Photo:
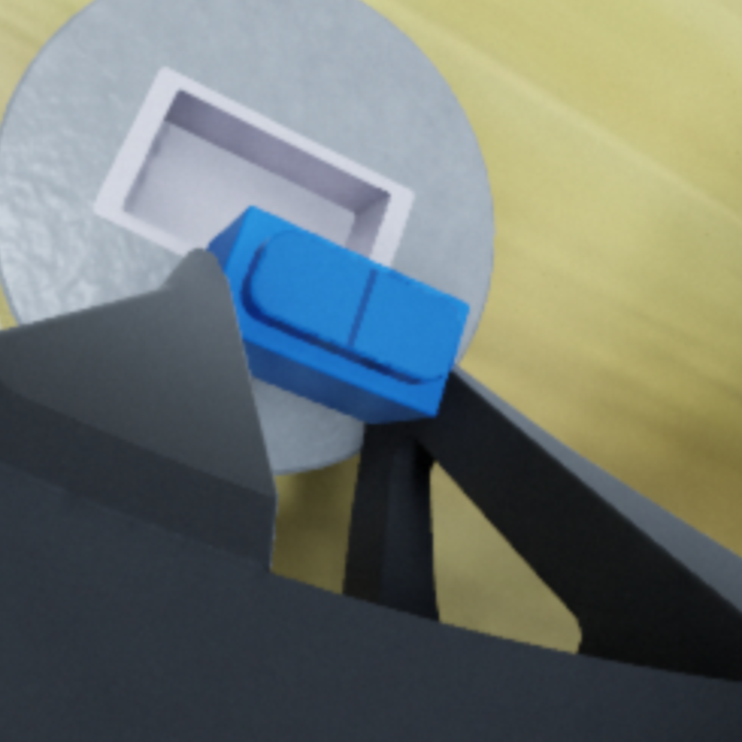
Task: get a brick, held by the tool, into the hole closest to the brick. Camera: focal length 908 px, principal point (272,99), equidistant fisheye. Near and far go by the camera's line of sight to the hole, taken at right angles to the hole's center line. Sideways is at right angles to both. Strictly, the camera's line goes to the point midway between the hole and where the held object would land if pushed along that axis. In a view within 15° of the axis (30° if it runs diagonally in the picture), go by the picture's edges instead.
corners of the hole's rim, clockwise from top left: (178,87), (392,193), (348,316), (120,209)
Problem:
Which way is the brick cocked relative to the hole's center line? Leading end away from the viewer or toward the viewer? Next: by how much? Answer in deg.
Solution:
toward, 1.5°
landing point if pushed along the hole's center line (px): (283,337)
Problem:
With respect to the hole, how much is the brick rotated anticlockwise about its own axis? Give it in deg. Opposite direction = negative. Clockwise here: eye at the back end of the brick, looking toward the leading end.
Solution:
0.6
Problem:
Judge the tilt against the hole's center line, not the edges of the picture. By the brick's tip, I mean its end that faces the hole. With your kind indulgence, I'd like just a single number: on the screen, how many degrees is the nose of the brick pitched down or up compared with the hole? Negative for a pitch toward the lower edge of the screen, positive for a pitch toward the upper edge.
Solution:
-1.8°
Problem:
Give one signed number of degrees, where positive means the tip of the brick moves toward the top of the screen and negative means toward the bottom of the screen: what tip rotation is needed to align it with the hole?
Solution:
1.8
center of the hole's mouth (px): (262,202)
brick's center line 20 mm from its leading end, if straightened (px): (347,319)
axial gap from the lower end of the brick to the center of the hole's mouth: 3.9 mm
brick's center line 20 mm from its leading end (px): (349,312)
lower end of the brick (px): (292,334)
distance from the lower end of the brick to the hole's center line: 20.0 mm
